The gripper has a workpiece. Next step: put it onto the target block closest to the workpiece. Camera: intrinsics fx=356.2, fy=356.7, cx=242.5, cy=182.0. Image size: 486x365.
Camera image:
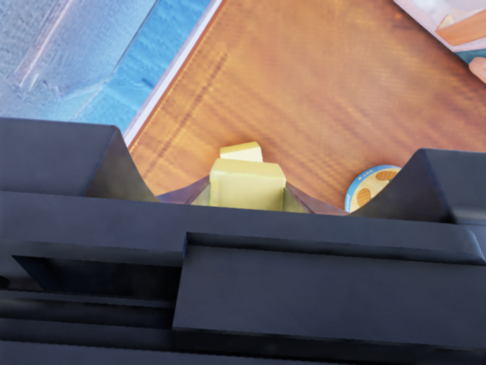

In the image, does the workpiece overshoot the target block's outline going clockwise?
Yes.
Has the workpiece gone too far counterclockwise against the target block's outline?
No
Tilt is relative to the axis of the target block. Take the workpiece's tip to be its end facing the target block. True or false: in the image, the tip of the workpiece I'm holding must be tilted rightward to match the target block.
False
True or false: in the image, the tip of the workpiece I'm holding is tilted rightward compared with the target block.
True
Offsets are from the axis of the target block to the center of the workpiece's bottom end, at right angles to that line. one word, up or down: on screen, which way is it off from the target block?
up
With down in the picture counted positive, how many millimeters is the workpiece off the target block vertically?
-9.5 mm
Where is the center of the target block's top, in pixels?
(243, 169)
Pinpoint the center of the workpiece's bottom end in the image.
(244, 192)
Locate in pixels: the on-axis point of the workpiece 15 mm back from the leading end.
(245, 202)
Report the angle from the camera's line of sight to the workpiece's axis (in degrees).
15 degrees
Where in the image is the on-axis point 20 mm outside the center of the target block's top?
(245, 176)
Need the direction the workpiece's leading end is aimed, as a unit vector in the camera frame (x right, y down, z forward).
[0.00, -0.23, 0.97]
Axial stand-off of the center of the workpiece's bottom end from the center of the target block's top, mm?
Unclear from nearly end-on: about 76 to 103 mm. A side view would settle it.
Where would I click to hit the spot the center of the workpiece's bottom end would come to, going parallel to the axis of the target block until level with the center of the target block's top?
(235, 156)
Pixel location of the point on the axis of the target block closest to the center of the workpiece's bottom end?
(257, 212)
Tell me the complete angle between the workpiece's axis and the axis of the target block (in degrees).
4 degrees
